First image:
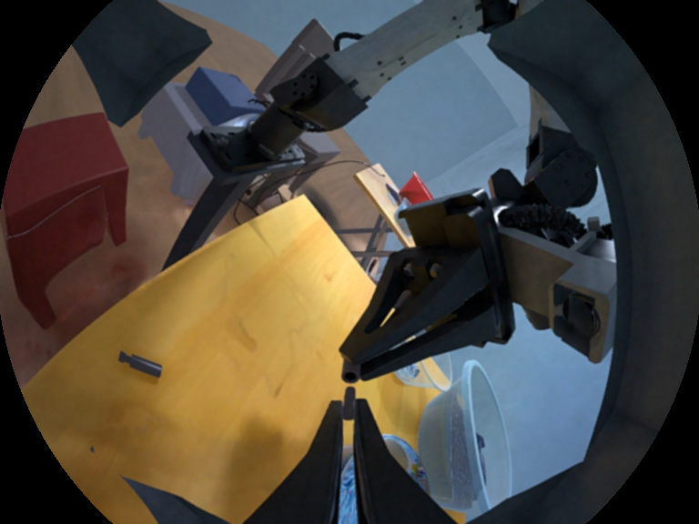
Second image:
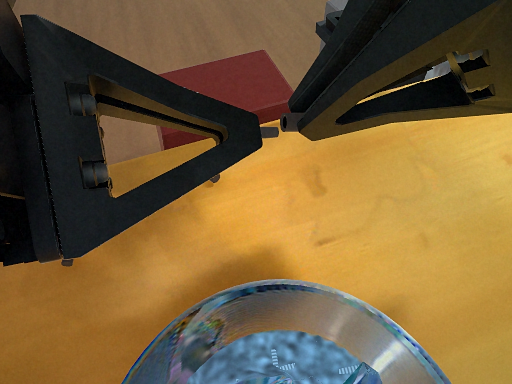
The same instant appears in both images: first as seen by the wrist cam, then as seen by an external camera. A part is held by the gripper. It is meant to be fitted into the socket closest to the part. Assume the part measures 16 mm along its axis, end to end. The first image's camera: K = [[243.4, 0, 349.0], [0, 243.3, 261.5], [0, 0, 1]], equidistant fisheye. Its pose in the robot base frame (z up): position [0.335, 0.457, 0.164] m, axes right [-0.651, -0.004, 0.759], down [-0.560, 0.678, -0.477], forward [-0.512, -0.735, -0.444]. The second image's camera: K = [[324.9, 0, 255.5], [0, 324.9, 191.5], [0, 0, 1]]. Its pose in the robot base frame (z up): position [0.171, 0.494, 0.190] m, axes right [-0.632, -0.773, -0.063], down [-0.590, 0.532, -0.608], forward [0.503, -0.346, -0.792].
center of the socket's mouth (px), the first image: (350, 377)
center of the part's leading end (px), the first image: (350, 389)
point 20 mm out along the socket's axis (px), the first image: (347, 409)
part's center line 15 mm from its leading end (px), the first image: (348, 414)
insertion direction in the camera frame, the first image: [0.06, -0.25, 0.97]
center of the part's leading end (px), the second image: (276, 132)
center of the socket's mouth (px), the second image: (283, 122)
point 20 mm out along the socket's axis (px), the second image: (240, 122)
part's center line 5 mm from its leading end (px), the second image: (266, 132)
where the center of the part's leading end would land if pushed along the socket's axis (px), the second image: (285, 131)
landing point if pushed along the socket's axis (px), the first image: (351, 383)
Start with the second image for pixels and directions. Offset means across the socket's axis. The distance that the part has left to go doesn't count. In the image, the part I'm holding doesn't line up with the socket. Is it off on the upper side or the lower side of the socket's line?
lower
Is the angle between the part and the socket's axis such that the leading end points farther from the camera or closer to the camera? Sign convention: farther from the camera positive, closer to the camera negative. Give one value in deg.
0
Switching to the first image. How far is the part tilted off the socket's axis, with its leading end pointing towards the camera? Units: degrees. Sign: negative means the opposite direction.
0
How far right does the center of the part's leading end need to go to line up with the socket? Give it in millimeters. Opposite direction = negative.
-0.5
